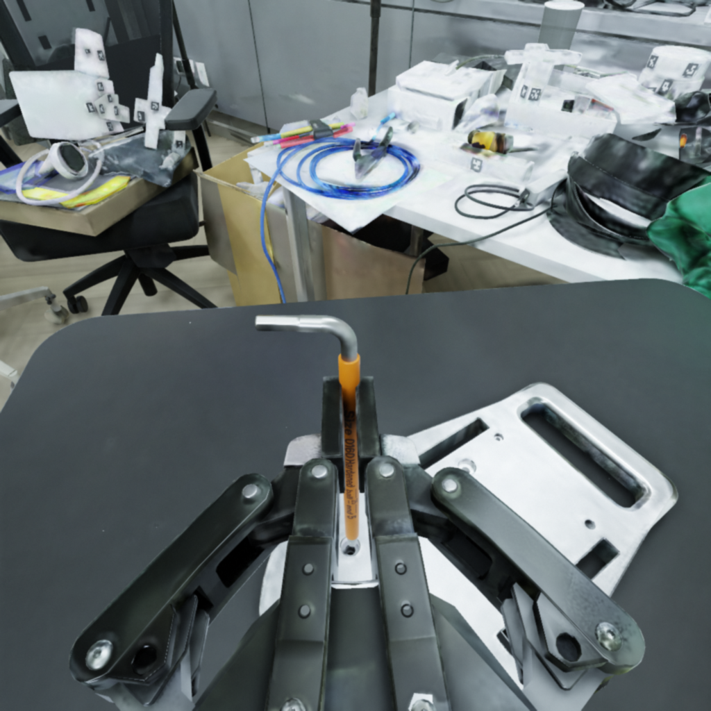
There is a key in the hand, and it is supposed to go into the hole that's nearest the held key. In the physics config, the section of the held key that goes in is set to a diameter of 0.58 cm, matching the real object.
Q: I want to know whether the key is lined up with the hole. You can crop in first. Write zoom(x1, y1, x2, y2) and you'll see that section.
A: zoom(300, 500, 400, 600)
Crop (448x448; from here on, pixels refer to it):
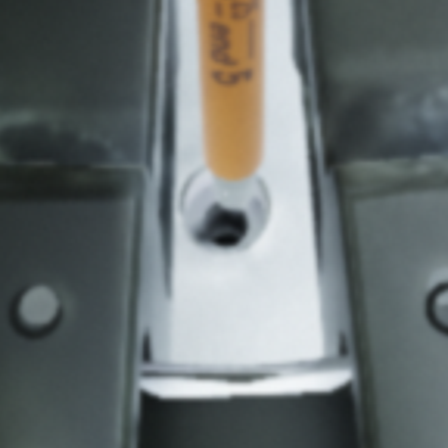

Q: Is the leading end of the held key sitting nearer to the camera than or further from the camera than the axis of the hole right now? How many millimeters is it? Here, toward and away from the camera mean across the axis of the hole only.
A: Nearer, 9.9 mm

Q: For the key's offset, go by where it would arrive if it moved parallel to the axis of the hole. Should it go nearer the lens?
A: No

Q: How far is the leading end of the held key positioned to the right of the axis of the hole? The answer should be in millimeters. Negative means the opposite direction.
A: 1.4

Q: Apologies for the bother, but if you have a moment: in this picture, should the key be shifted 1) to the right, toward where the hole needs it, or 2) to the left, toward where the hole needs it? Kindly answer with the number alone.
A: 2

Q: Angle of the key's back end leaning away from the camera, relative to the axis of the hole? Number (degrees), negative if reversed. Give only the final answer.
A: 5

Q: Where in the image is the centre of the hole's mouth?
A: [224, 206]

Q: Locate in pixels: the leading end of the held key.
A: [234, 194]

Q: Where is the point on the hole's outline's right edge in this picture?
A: [266, 203]

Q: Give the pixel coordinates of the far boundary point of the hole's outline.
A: [222, 163]

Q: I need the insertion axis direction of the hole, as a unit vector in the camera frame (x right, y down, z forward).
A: [0.01, 0.69, 0.73]

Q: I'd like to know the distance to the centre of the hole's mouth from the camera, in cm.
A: 30.4 cm

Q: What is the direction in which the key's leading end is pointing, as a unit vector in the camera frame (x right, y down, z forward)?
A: [0.01, 0.75, 0.66]

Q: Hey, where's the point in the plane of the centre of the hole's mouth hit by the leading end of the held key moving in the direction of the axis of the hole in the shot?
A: [238, 279]
